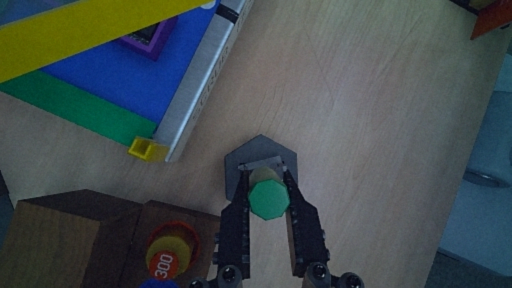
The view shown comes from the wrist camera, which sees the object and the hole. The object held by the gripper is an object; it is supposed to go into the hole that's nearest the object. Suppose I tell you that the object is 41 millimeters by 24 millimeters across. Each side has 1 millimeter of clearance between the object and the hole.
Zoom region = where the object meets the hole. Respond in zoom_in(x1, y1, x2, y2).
zoom_in(180, 100, 340, 260)
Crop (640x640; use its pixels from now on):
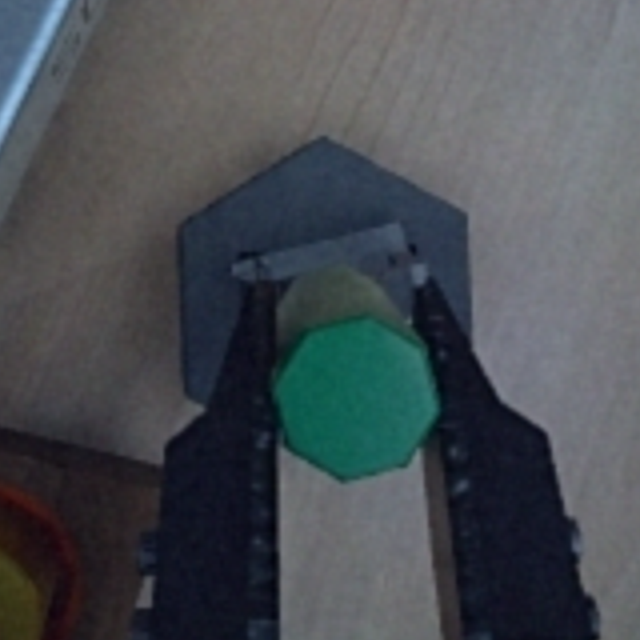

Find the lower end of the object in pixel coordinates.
(326, 291)

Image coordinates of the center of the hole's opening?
(330, 303)

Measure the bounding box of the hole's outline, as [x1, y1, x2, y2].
[237, 244, 421, 364]

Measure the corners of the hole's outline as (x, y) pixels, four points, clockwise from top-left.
(237, 252), (416, 244), (421, 353), (241, 364)

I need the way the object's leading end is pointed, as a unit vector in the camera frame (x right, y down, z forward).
[-0.02, -0.01, 1.00]

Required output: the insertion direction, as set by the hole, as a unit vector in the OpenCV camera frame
[-0.14, 0.05, 0.99]

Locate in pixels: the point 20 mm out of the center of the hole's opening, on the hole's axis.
(346, 310)

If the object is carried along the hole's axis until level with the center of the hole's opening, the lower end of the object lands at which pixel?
(323, 289)

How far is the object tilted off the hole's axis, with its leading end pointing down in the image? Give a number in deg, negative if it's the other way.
-3.1

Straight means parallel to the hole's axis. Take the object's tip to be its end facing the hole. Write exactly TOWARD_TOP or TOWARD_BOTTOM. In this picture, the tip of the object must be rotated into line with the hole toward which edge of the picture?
TOWARD_BOTTOM

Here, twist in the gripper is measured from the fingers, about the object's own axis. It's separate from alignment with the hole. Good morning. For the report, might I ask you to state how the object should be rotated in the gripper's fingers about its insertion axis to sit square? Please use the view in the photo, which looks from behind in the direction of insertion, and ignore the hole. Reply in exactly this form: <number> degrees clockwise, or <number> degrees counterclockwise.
12.9 degrees clockwise

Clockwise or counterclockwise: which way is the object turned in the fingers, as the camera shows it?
counterclockwise

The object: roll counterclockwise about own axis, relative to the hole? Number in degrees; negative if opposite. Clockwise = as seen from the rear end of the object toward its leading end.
12.0

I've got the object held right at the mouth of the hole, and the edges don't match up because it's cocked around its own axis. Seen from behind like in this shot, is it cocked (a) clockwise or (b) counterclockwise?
b

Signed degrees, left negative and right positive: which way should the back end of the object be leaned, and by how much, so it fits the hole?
+7.5°

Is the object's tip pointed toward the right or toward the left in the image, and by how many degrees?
Toward the right, 7.5°

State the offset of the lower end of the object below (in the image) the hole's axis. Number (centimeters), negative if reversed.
-0.32

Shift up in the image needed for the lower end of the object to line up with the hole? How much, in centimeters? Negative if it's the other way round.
-0.32
